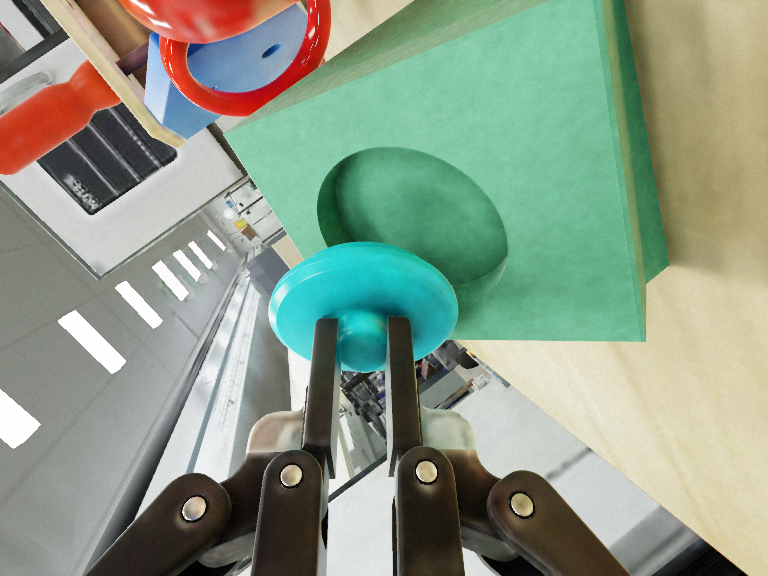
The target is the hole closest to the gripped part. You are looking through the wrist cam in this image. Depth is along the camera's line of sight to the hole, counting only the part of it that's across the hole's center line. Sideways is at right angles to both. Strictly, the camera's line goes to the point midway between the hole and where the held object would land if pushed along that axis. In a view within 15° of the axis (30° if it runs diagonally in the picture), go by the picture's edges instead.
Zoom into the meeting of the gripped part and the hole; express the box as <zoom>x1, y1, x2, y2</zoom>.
<zoom>150, 40, 600, 490</zoom>
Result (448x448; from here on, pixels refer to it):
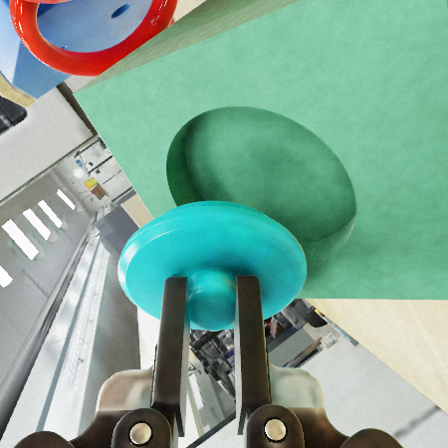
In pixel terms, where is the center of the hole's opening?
[254, 199]
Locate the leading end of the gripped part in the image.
[213, 255]
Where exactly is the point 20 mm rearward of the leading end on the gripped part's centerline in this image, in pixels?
[212, 306]
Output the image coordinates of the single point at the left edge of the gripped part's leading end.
[140, 234]
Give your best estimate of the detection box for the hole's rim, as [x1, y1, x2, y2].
[166, 106, 356, 269]
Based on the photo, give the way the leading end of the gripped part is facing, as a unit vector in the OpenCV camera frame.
[-0.01, -0.74, 0.68]
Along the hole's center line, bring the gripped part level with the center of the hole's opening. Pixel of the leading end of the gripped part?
[226, 234]
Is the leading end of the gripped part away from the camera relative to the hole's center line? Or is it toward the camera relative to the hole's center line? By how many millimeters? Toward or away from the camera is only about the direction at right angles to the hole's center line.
Away, 20.6 mm
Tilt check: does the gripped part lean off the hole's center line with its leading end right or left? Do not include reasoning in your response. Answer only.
Left
